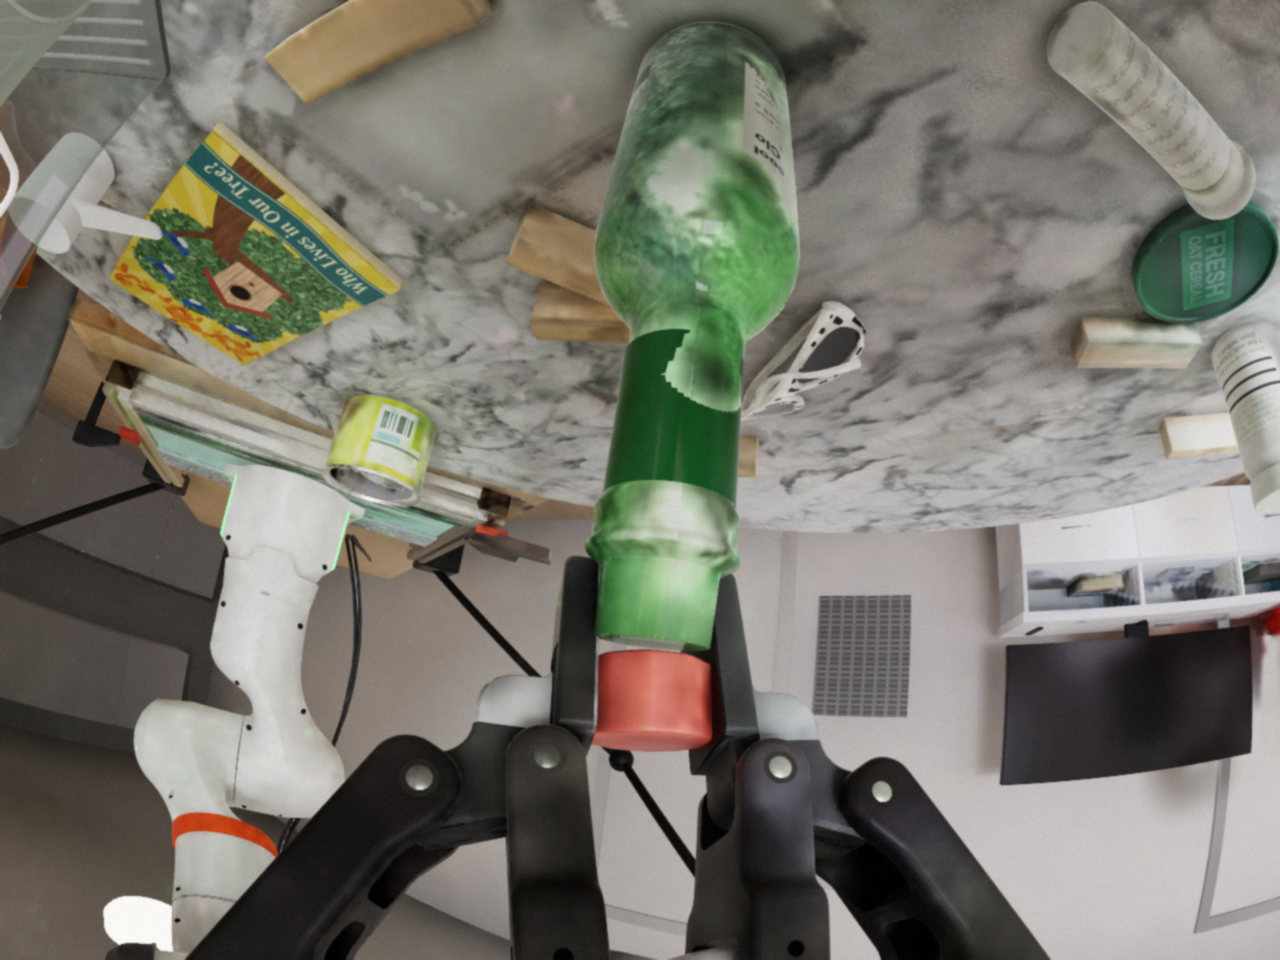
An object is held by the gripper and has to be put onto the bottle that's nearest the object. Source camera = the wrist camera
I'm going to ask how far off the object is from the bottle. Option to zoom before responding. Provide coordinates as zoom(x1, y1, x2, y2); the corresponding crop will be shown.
zoom(560, 550, 780, 770)
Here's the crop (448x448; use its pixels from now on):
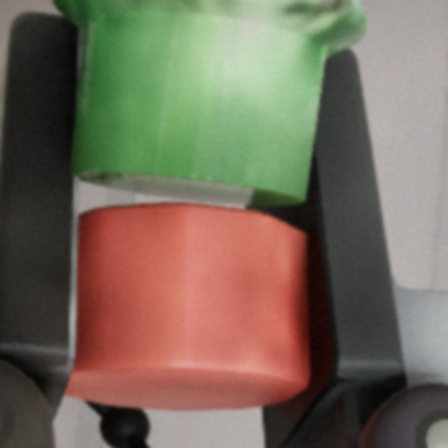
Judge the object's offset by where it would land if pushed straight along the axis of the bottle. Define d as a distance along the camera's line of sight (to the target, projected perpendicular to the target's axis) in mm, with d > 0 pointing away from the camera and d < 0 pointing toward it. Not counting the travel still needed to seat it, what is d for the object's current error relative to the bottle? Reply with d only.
8.8
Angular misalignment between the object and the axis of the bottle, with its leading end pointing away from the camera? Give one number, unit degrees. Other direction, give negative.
14
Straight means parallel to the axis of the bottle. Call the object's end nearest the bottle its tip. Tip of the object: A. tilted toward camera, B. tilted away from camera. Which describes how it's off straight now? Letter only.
B
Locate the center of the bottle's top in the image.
(187, 191)
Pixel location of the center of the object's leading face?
(179, 240)
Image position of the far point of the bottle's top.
(186, 200)
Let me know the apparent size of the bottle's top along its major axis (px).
237
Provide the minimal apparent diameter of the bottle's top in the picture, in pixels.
22
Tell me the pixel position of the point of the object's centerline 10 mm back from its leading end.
(176, 345)
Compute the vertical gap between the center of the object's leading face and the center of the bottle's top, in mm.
3.9
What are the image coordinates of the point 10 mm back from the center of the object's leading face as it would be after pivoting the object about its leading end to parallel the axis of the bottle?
(166, 346)
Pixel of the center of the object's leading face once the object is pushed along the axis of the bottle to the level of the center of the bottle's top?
(184, 199)
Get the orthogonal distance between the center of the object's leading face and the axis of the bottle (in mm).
8.8
